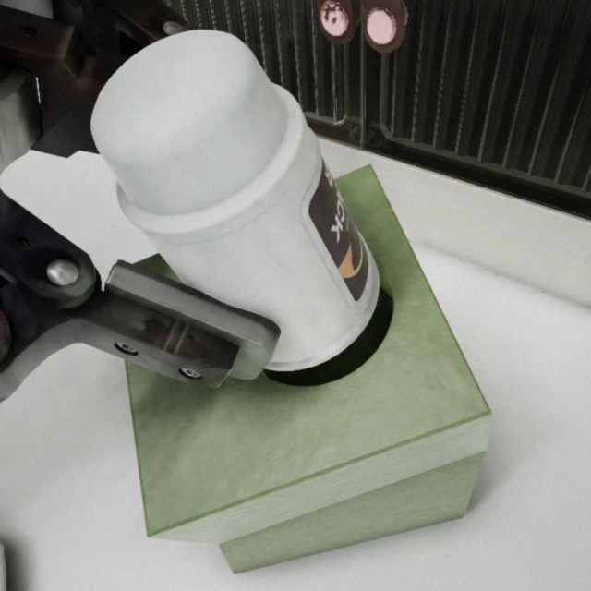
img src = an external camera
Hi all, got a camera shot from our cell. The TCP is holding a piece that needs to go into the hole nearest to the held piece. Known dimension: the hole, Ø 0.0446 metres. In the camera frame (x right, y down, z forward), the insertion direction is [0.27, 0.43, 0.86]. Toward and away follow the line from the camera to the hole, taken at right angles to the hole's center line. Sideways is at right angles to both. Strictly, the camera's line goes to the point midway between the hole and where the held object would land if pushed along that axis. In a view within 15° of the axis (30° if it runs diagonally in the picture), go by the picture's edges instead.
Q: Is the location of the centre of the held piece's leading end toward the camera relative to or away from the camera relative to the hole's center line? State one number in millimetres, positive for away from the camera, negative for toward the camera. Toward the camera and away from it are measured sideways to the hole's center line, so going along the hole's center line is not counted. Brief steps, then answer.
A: Leading end at (298, 295), hole at (310, 306)
Gap along the axis ≈ 5.0 mm
Pushed straight in, it lands at (303, 303)
Its miss has a component of 5.6 px away from the camera
Scale that way ≈ 3.23 px/mm
Offset = 5.6 / 3.23 = 1.7 mm
=> 1.7
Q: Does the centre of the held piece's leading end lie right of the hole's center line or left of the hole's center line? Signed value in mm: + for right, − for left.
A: -1.3
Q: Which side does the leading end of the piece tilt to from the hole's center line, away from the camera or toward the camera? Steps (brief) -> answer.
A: Leading end at (298, 295)
50 mm back along its center line: (209, 164)
If it were straight, that would be at (225, 178)
The difference has a component of 21.4 px away from the camera
At about 3.85 px/mm, that's 21.4 / 3.85 = 5.6 mm
Its tail end leans asin(5.6 / 50) = 6° that way, so its leading end points toward the camera
=> Toward
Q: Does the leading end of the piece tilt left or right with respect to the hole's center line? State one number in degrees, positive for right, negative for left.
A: 2
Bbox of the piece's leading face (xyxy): [223, 228, 380, 372]
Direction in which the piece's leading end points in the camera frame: [0.34, 0.50, 0.80]
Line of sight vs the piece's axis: 37 degrees
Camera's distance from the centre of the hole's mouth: 14.6 cm
